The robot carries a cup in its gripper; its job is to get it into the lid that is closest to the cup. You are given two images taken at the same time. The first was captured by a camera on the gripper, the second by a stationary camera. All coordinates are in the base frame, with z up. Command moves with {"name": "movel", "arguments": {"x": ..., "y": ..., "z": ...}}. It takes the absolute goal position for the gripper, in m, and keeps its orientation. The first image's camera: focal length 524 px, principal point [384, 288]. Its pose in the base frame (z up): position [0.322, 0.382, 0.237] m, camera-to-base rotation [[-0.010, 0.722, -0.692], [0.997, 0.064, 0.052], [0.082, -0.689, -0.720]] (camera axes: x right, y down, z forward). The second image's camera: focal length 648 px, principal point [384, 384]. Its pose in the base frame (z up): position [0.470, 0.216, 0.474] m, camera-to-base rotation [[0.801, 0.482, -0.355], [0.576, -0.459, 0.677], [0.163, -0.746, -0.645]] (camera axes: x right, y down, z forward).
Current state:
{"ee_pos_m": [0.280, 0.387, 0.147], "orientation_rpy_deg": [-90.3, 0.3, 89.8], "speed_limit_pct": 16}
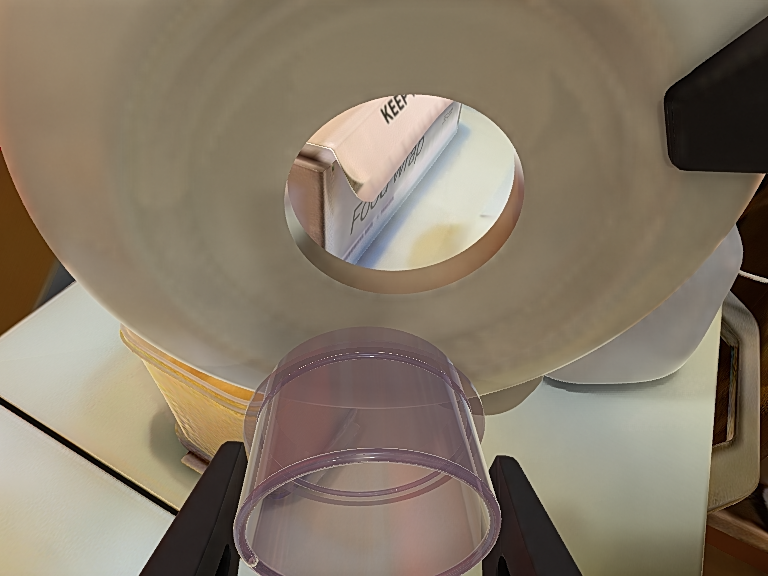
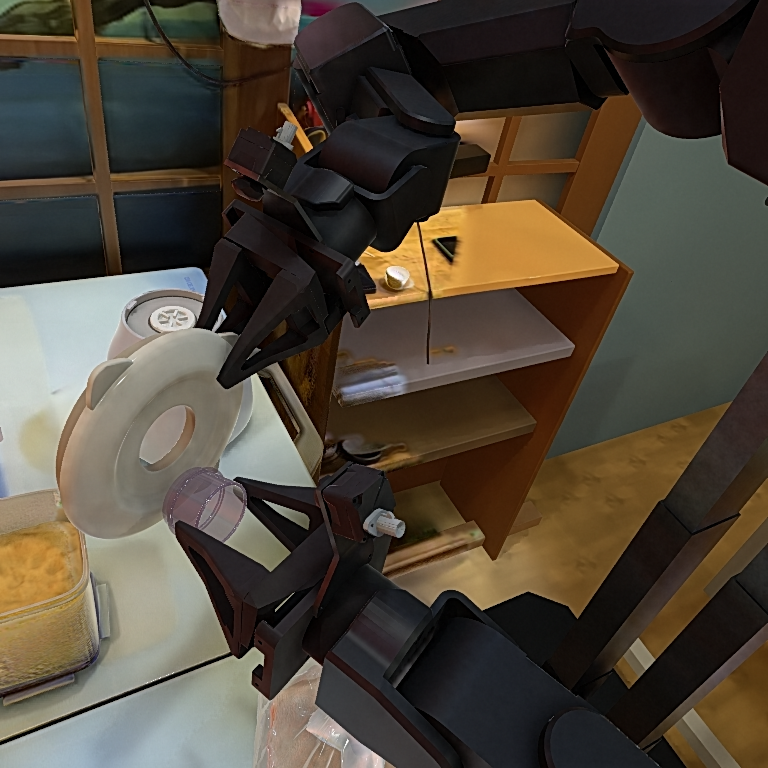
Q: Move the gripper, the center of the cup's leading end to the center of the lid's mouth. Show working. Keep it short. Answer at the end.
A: Now at [0.280, 0.387, 0.147]
Move by [-0.015, 0.005, 0.034]
x: 0.280 - 0.015 = 0.265
y: 0.387 + 0.005 = 0.392
z: 0.147 + 0.034 = 0.181
Answer: {"name": "movel", "arguments": {"x": 0.265, "y": 0.392, "z": 0.181}}
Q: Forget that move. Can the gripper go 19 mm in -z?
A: {"name": "movel", "arguments": {"x": 0.280, "y": 0.387, "z": 0.128}}
